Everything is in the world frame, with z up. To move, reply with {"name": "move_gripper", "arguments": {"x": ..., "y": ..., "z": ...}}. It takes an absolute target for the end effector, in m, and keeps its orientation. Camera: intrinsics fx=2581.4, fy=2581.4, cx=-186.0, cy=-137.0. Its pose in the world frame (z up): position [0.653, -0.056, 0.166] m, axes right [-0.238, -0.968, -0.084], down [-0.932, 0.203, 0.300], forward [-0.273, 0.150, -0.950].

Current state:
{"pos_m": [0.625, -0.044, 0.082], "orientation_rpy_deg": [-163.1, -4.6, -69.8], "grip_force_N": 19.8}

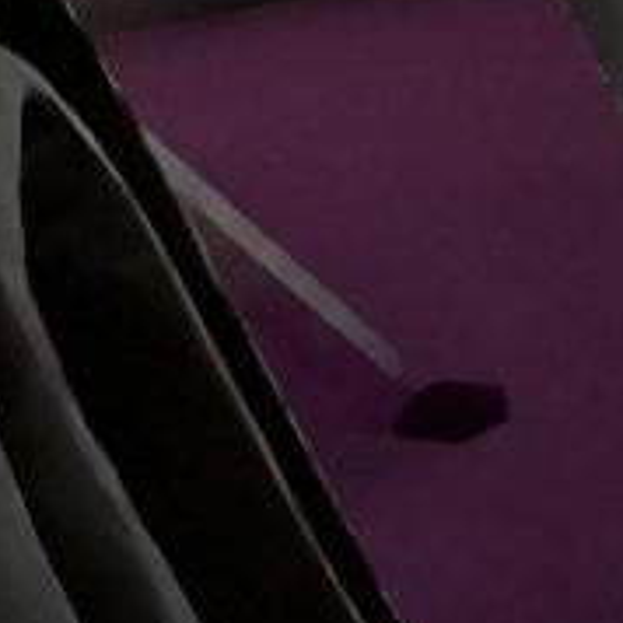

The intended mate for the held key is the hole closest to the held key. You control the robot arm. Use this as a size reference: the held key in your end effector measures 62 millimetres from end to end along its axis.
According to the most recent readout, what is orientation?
[-163.1, -4.6, -69.8]

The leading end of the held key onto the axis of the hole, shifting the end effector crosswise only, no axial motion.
{"name": "move_gripper", "arguments": {"x": 0.625, "y": -0.048, "z": 0.078}}

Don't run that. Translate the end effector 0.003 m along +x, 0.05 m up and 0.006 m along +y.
{"name": "move_gripper", "arguments": {"x": 0.628, "y": -0.038, "z": 0.132}}
